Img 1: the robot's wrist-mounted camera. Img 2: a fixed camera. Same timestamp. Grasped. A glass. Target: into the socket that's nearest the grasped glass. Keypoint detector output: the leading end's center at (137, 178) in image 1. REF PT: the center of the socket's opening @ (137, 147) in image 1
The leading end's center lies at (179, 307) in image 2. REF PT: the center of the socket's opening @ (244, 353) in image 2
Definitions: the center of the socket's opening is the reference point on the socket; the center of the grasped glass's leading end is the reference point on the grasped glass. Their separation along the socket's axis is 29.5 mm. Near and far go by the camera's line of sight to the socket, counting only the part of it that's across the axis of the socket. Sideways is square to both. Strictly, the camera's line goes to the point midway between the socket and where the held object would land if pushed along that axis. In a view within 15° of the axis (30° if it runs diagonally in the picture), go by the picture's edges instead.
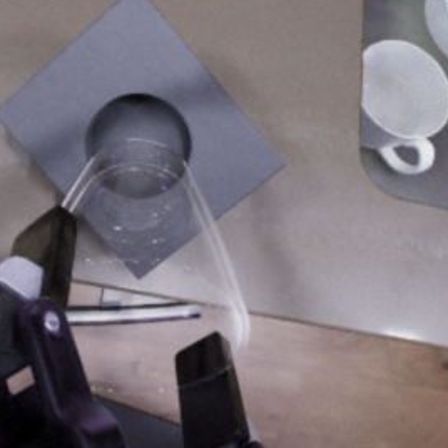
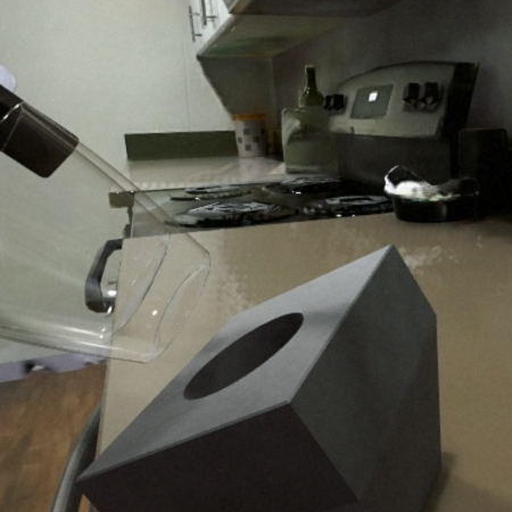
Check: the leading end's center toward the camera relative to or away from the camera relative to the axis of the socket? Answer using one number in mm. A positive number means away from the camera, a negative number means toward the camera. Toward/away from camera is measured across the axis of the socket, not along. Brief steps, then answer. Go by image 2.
Leading end at (179, 307), socket at (244, 353)
Gap along the axis ≈ 29.5 mm
Pushed straight in, it lands at (225, 369)
Its miss has a component of 2.0 px toward the camera
Scale that way ≈ 0.64 px/mm
Offset = 2.0 / 0.64 = 3.1 mm
=> -3.1

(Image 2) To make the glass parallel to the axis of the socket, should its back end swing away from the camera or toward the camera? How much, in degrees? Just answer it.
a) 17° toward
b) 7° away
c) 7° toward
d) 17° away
b

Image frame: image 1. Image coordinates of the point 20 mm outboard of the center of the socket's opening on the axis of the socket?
(134, 154)

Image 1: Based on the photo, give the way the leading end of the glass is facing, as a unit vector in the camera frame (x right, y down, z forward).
[0.01, -0.59, 0.81]

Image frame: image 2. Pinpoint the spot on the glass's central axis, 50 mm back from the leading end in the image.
(42, 241)

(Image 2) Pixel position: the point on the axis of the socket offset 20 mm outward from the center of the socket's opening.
(215, 312)

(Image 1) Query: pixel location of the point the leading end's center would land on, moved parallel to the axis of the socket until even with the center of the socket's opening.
(141, 165)

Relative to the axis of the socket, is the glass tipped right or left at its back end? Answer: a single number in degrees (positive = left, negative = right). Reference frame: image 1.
-3

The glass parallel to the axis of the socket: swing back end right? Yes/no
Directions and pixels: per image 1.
No

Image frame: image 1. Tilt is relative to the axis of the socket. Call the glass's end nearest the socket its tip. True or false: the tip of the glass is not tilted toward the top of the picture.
False

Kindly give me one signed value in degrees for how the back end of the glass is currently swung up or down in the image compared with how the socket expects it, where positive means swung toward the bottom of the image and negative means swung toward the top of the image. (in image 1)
+27°
